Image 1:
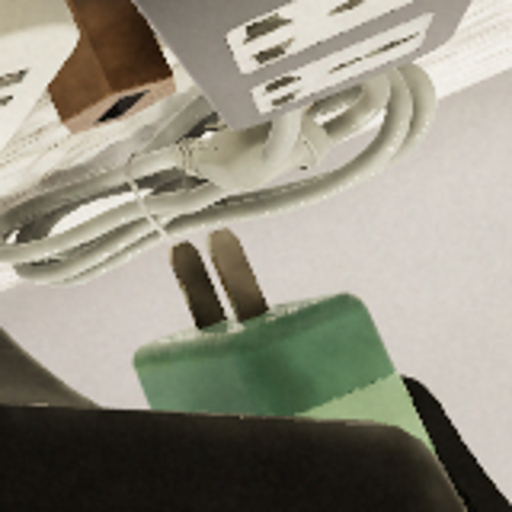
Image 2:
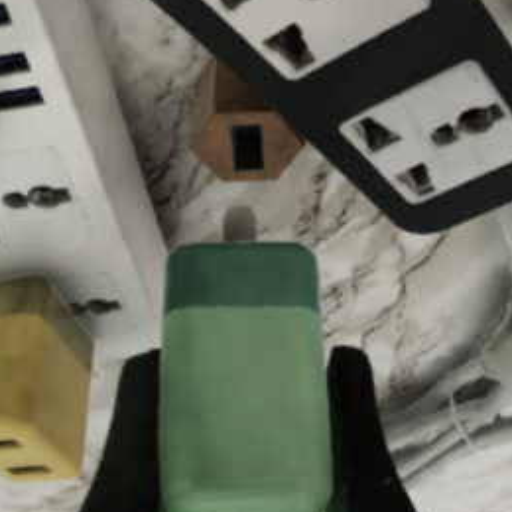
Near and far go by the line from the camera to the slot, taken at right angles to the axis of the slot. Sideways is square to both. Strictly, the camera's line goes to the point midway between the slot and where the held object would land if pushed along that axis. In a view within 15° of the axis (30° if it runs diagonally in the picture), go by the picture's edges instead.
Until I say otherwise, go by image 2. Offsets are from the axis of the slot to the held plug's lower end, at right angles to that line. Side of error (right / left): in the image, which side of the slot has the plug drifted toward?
Left
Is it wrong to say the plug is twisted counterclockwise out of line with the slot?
Yes
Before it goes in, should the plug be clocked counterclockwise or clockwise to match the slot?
counterclockwise
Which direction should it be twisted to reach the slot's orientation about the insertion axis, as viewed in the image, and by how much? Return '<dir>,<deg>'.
counterclockwise,4
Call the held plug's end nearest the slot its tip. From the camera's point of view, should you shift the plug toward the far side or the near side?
The far side
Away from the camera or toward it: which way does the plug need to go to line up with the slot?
away
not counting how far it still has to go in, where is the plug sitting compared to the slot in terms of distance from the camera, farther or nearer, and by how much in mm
nearer, 8.1 mm
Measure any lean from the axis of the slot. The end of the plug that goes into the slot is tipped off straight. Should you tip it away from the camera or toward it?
away
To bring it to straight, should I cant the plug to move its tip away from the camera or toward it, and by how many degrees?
Tip away from the camera, 4°
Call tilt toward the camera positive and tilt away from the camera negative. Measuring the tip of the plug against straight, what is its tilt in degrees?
+4°
